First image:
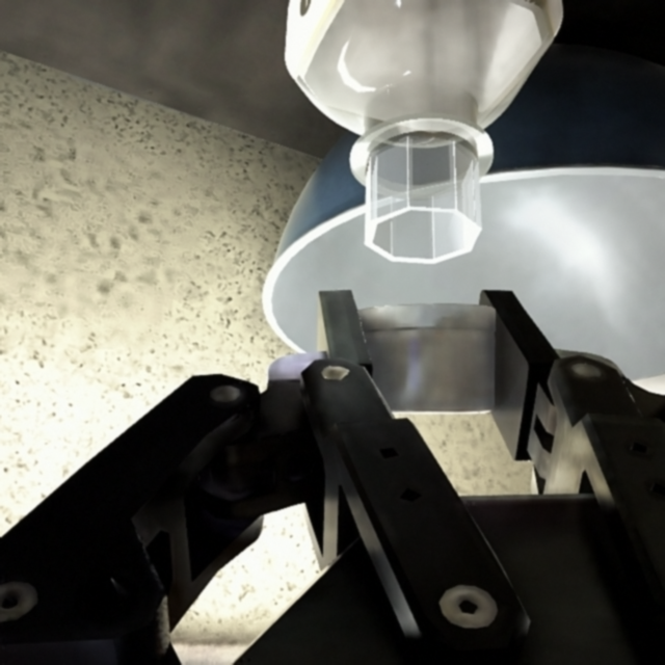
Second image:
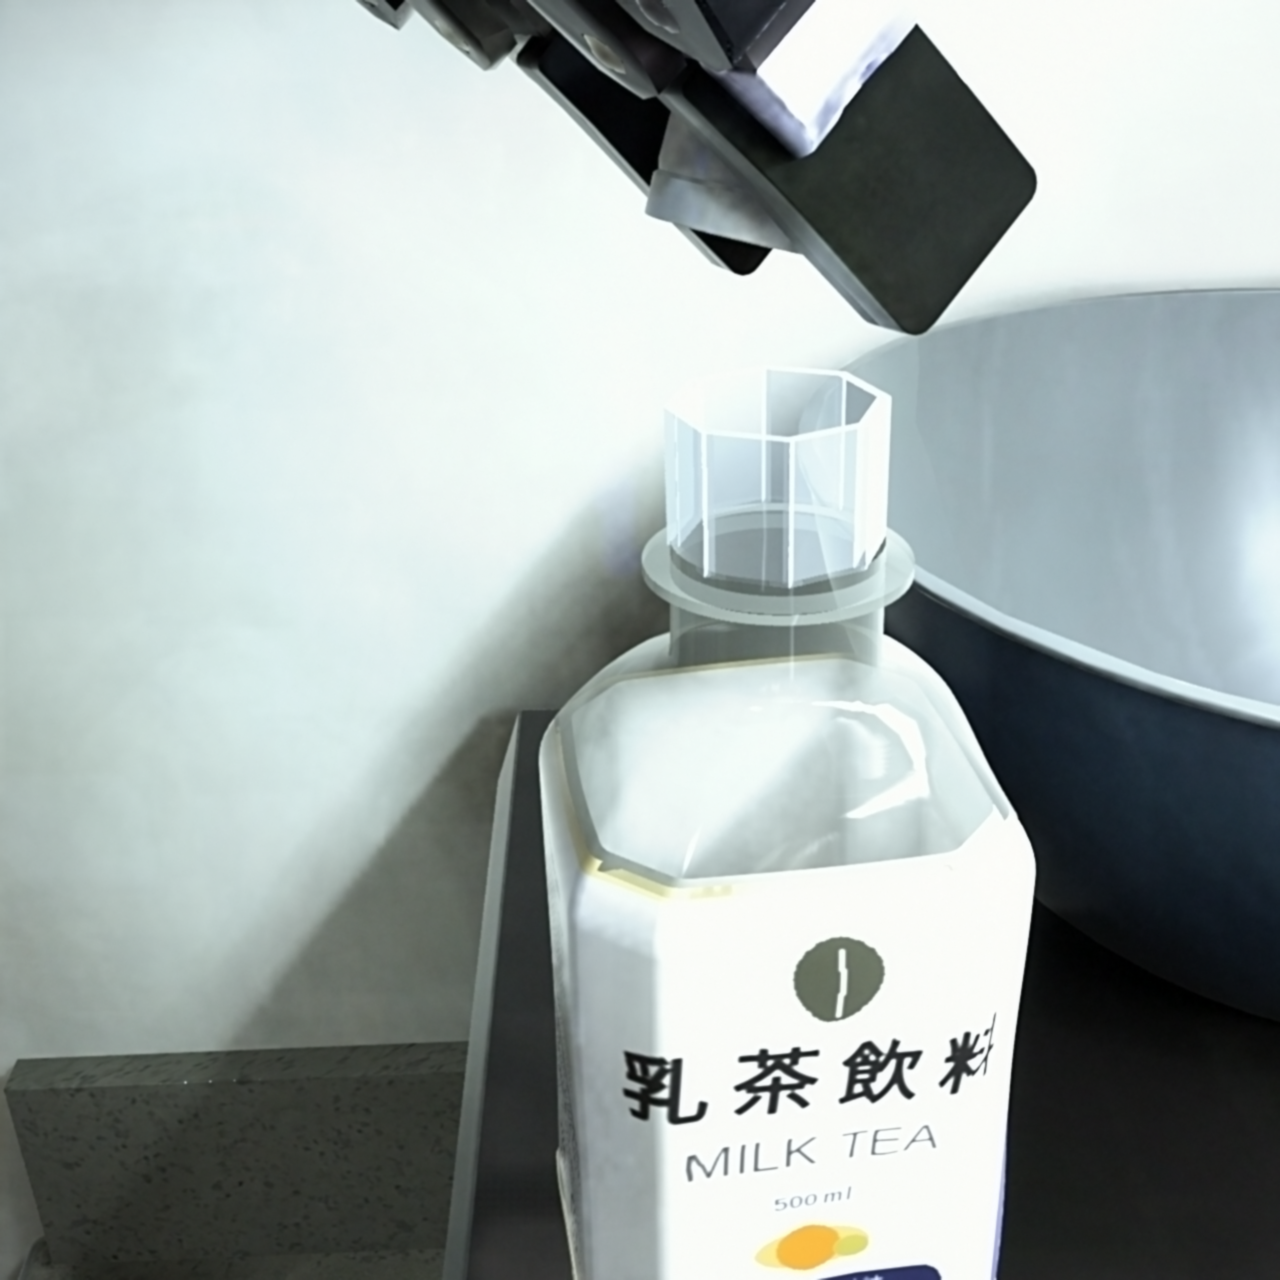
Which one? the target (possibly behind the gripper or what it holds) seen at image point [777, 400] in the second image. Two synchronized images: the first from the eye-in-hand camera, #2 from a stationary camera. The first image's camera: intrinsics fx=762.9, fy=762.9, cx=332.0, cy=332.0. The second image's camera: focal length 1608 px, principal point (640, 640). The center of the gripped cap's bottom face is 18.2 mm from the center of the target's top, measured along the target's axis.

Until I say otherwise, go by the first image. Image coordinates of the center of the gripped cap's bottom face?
(421, 311)
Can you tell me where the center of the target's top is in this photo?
(421, 236)
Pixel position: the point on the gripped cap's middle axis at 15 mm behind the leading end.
(422, 381)
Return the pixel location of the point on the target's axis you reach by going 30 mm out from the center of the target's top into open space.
(423, 363)
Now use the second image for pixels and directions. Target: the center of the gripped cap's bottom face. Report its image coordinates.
(782, 245)
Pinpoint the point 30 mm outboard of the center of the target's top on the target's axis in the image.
(781, 135)
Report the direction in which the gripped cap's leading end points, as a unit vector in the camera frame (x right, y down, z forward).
[-0.21, 0.93, 0.29]
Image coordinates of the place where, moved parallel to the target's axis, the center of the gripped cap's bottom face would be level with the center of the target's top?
(780, 401)
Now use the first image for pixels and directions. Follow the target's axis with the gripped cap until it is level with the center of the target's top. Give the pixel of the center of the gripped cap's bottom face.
(420, 237)
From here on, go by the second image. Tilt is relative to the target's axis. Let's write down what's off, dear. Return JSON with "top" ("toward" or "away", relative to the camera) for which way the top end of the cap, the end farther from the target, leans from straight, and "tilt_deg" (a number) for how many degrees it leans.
{"top": "away", "tilt_deg": 11}
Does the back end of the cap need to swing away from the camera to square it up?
No
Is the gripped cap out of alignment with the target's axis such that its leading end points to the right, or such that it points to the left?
Left
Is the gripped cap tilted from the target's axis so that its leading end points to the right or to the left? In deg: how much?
13° left
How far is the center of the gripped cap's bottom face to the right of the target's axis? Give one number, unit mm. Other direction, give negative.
0.3
